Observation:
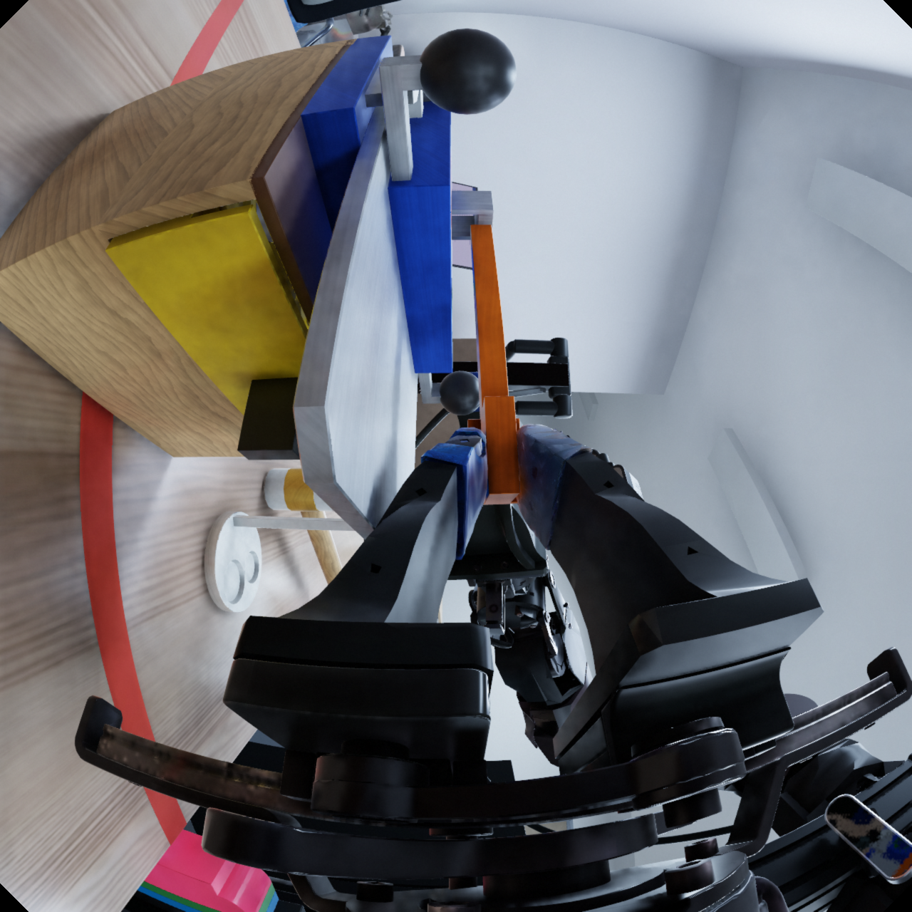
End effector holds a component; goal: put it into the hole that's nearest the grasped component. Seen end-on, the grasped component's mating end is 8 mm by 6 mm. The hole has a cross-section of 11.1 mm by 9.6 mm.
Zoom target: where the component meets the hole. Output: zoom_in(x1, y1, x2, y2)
zoom_in(440, 180, 560, 300)
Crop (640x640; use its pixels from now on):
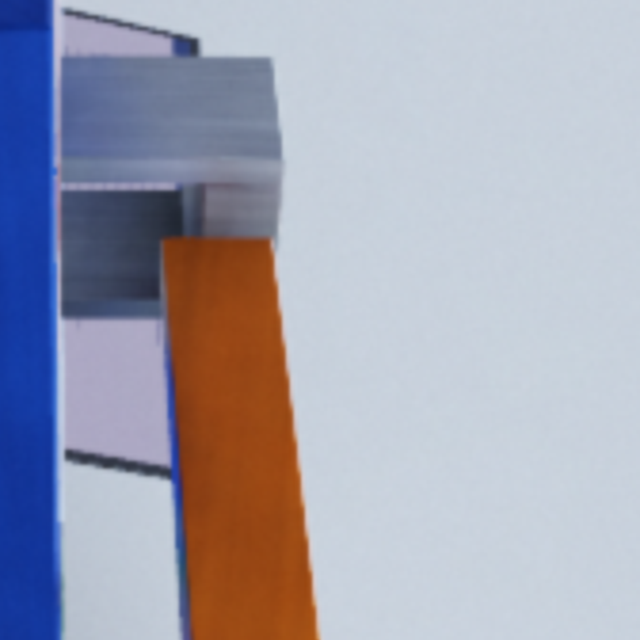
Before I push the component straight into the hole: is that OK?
Not yet. Tilt the component's back end 8° towards the camera, pivoting on its leading end. Move the component 7.3 mm left. Then push it straight in.
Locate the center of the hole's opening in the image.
x=114, y=239
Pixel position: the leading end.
x=215, y=257
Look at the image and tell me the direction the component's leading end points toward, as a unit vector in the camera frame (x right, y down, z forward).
[-0.03, -0.97, 0.23]
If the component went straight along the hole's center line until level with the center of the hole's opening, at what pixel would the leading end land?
x=213, y=229
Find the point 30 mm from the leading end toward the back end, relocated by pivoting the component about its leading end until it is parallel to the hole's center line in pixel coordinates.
x=235, y=542
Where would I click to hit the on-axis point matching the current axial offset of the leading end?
x=114, y=267
